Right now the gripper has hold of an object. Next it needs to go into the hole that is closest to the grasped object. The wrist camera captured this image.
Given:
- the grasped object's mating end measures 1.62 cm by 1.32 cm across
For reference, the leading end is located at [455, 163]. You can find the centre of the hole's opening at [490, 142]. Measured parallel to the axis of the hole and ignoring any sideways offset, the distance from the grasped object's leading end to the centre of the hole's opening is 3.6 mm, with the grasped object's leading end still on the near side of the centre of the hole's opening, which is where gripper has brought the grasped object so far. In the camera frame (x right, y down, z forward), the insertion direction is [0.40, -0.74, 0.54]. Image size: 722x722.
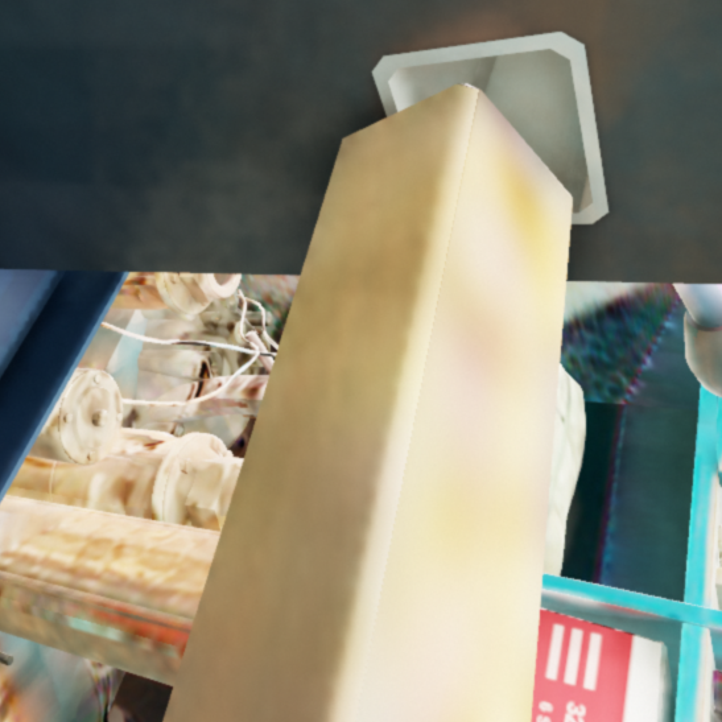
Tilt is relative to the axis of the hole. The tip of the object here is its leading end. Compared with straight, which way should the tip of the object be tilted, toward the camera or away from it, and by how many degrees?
Away from the camera, 2°
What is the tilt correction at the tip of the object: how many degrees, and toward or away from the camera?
2° away from the camera
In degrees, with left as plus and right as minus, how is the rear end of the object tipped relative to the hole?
-5°
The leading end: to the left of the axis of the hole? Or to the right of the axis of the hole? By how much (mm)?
2.2 mm left
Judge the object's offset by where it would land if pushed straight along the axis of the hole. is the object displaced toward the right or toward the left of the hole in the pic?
toward the left
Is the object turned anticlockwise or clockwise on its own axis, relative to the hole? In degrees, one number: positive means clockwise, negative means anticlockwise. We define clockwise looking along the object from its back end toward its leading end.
-21
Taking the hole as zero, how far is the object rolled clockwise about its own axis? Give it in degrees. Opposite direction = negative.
-21
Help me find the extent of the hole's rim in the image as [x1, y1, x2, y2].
[384, 46, 594, 216]
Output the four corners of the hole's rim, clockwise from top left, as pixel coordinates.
[384, 69], [567, 46], [594, 212], [431, 216]
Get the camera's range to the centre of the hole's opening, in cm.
7.7 cm
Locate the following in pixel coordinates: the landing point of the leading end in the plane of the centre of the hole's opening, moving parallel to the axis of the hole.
[464, 135]
